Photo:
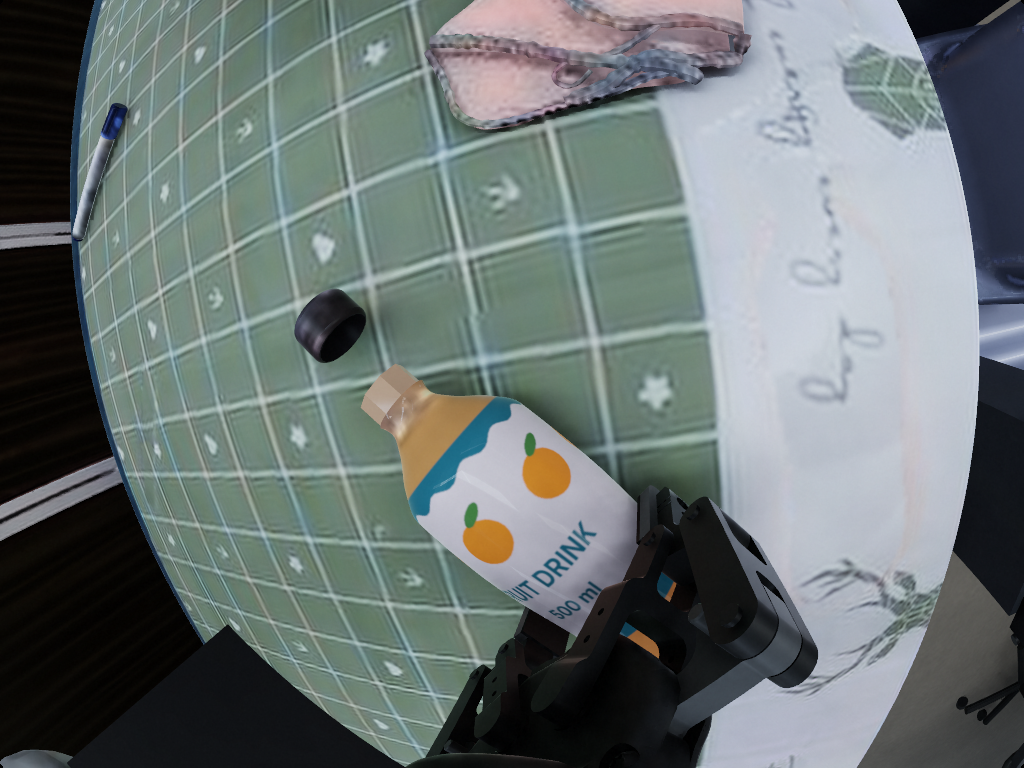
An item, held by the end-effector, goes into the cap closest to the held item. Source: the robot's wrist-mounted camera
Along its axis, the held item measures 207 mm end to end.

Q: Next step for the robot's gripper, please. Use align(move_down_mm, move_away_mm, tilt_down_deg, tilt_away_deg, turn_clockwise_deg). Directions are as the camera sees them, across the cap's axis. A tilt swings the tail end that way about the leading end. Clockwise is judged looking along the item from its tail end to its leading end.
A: align(-3.7, -0.1, 1, -1, 0)
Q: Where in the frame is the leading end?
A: (381, 386)
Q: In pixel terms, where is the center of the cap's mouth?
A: (343, 338)
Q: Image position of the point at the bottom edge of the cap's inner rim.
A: (322, 360)
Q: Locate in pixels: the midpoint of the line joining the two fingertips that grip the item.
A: (605, 554)
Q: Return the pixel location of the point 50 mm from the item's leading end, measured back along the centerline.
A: (473, 466)
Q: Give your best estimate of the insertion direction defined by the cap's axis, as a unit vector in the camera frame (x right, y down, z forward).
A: [-0.76, -0.65, 0.06]
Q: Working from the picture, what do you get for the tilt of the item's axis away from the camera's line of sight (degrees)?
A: 75 deg
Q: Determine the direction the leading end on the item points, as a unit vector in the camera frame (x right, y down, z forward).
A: [-0.77, -0.64, 0.05]
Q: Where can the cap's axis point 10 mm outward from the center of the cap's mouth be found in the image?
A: (358, 352)
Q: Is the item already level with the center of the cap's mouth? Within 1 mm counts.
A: No
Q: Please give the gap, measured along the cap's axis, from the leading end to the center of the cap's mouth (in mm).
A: 27.3 mm
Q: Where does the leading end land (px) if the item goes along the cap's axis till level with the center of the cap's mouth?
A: (337, 344)
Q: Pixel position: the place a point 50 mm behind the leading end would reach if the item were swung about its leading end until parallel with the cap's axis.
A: (472, 468)
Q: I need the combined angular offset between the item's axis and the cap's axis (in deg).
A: 1 deg
